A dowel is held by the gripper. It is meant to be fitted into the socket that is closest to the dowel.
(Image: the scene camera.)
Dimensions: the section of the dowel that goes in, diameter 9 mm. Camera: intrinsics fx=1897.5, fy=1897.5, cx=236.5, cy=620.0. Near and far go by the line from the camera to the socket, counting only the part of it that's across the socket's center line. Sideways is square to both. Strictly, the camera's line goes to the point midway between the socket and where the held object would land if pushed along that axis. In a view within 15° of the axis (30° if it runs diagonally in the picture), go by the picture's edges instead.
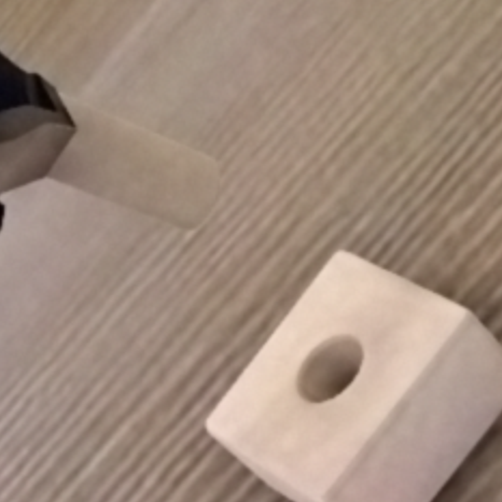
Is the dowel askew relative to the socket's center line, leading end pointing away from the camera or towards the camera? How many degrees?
2 degrees towards

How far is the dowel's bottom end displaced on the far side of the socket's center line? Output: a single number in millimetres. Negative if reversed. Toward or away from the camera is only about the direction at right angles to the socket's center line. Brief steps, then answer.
Leading end at [198, 194], socket at [327, 366]
Gap along the axis ≈ 32.0 mm
Pushed straight in, it lands at [349, 347]
Its miss has a component of 1.9 px towards the camera
Scale that way ≈ 4.98 px/mm
Offset = 1.9 / 4.98 = 0.4 mm
So: -0.4

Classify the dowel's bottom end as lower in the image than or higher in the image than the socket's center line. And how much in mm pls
3.7 mm higher

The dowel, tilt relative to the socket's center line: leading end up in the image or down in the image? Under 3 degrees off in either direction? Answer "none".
up

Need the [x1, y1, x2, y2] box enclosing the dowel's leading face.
[176, 157, 221, 231]

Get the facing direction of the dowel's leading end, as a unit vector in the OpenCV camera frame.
[0.81, 0.21, 0.56]
